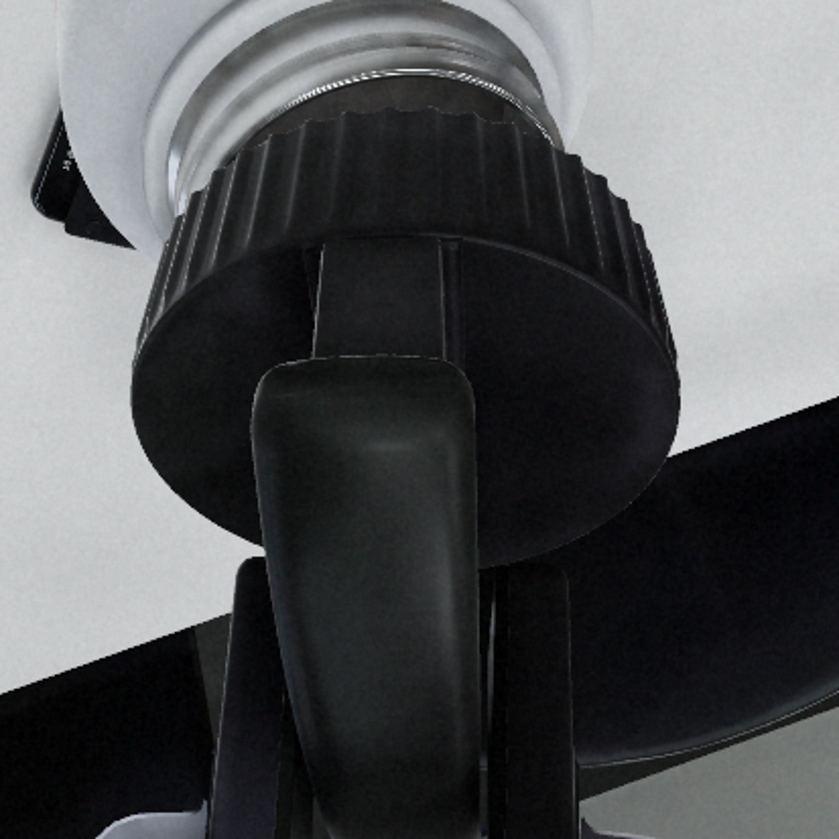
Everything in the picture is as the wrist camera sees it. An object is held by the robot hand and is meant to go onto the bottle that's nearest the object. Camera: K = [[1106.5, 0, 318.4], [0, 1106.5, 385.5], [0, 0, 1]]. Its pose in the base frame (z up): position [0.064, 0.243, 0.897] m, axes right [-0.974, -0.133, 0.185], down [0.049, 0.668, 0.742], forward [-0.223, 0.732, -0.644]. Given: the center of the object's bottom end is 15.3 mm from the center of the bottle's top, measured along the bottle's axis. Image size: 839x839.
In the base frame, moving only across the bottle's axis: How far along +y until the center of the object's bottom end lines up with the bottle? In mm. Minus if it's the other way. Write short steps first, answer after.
Move right ≈ 0.3 mm, along [-0.91, -0.41, 0.00]
Move farther from the camera ≈ 0.1 mm, along [-0.41, 0.91, 0.00]
y: 0.3 × -0.41 + 0.1 × 0.91 = 0.0 mm
So: 0.0
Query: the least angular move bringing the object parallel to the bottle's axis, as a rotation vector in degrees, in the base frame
[2, -14, 0]
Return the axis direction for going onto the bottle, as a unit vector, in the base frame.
[0.00, 0.00, -1.00]
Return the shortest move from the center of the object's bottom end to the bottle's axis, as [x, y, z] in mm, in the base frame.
[-0.3, 0.0, 0.0]
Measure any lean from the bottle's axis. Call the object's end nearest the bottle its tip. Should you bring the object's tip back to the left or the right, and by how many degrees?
The left, 14°
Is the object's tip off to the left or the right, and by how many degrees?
The right, 14°
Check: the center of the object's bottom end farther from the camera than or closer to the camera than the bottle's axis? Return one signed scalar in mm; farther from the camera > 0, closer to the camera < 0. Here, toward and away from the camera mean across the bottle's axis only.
-0.1
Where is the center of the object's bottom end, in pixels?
[401, 309]
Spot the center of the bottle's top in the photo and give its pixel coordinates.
[379, 237]
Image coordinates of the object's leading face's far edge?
[447, 453]
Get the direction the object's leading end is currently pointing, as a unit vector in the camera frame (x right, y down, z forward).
[0.06, -0.76, 0.65]
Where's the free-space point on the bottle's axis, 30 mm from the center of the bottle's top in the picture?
[430, 387]
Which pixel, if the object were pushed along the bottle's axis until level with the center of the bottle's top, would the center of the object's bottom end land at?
[377, 237]
